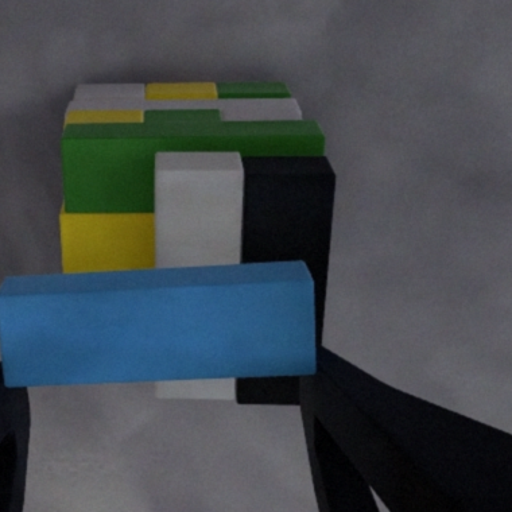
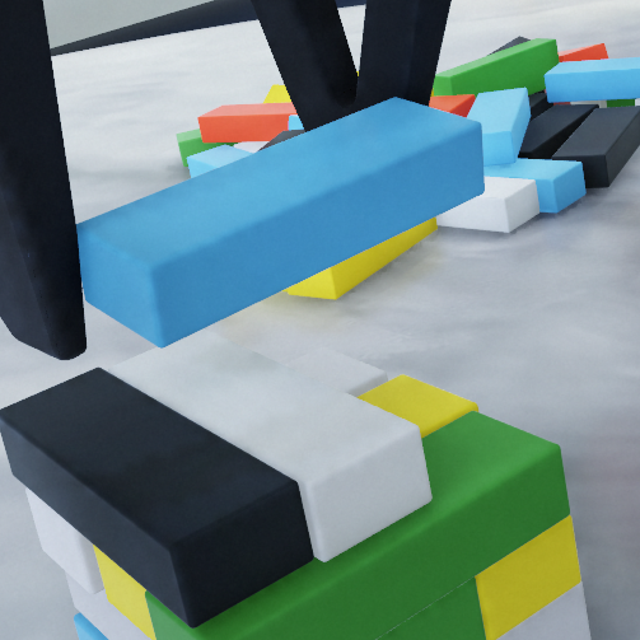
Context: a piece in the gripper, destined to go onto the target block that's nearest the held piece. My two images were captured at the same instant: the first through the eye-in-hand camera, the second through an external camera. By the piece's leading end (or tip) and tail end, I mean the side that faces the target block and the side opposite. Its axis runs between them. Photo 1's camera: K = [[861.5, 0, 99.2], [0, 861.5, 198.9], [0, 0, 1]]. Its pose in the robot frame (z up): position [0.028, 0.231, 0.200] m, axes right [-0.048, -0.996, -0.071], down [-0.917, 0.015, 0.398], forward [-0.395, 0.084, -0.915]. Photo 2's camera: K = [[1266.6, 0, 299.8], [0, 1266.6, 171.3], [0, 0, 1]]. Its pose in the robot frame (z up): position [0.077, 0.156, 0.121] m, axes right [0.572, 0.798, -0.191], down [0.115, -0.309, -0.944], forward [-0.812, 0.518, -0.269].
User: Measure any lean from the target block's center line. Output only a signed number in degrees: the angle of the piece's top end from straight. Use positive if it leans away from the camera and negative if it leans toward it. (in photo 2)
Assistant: -8
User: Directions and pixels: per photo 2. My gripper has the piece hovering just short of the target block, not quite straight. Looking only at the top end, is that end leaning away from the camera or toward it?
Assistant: Toward the camera.
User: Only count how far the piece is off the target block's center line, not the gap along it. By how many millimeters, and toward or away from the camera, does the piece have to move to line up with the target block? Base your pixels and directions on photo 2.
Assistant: 7 mm away from the camera.
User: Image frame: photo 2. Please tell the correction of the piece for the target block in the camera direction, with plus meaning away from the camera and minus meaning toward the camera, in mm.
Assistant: +7 mm
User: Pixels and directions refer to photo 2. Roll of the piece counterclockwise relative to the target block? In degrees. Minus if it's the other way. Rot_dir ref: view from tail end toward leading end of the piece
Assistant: 3
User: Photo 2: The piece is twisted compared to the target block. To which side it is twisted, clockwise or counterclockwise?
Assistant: Counterclockwise
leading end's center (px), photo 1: [155, 312]
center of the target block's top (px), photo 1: [108, 250]
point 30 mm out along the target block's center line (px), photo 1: [97, 328]
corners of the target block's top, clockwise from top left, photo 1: [57, 213], [156, 212], [158, 285], [63, 286]
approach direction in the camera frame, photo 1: [0.07, -0.40, 0.91]
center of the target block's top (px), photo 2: [385, 414]
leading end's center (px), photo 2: [296, 245]
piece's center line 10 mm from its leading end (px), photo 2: [287, 171]
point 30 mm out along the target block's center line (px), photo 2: [345, 206]
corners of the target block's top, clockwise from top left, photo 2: [291, 428], [401, 371], [481, 401], [367, 465]
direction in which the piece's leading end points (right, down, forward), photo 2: [0.10, 0.91, 0.39]
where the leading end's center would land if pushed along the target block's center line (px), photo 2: [338, 451]
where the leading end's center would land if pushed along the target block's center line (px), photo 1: [157, 239]
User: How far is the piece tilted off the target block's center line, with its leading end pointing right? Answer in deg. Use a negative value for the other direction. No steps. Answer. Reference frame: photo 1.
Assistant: 1
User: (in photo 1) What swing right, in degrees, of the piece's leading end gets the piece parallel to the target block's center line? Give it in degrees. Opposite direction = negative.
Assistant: -1
